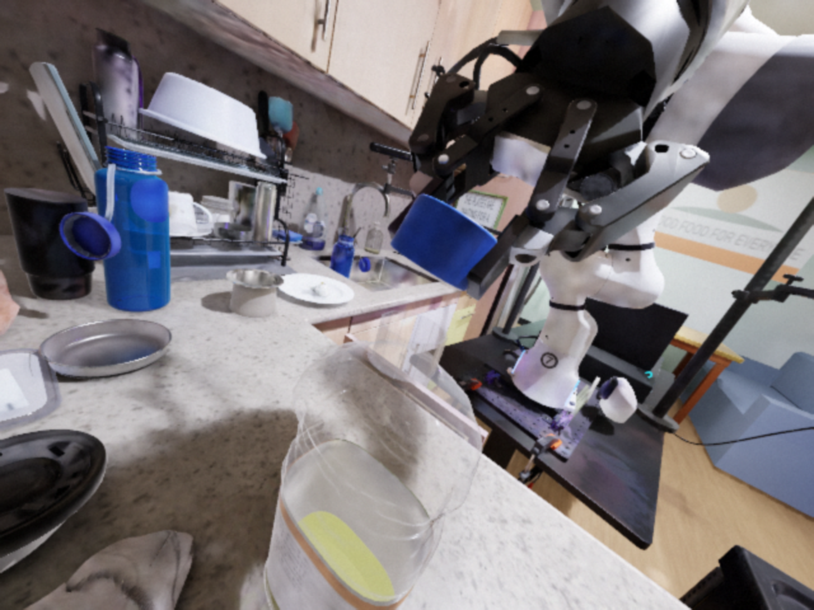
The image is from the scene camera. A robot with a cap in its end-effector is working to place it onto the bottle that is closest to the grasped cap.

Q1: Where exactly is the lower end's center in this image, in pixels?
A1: (427, 268)
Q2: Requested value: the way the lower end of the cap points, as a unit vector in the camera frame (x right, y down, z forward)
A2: [-0.52, 0.83, 0.21]
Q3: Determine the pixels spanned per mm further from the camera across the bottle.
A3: 0.8
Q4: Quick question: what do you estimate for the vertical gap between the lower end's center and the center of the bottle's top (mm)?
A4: 31.7 mm
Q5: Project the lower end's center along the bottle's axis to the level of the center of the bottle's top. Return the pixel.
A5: (409, 326)
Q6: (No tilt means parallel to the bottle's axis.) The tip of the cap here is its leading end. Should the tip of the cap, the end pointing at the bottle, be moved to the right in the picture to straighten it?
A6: Yes
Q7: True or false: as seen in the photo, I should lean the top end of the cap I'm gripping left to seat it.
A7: True
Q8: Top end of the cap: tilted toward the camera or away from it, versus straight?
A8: Away
